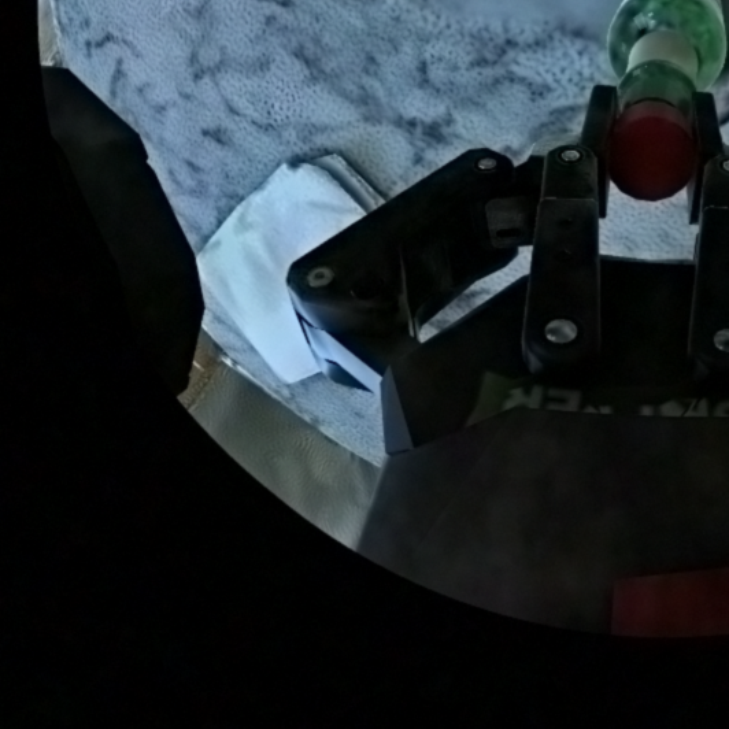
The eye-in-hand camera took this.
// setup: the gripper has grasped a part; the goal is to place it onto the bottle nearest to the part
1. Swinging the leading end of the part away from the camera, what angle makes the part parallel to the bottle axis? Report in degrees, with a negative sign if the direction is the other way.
-4
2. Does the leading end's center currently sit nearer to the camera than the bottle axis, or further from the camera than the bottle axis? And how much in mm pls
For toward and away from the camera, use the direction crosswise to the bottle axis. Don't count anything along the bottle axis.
4 mm further
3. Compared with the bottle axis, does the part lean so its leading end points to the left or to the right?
Left
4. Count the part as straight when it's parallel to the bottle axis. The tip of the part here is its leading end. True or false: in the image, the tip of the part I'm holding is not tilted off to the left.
False
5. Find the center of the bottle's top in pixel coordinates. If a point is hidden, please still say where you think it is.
[652, 126]
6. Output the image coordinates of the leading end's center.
[651, 140]
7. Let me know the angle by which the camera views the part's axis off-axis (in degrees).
20
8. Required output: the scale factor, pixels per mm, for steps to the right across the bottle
3.6
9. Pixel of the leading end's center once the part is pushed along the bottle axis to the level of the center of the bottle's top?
[651, 138]
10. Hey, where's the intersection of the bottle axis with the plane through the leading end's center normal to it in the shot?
[652, 128]
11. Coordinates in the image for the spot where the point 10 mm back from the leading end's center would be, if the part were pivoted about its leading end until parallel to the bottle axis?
[648, 156]
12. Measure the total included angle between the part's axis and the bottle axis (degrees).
5
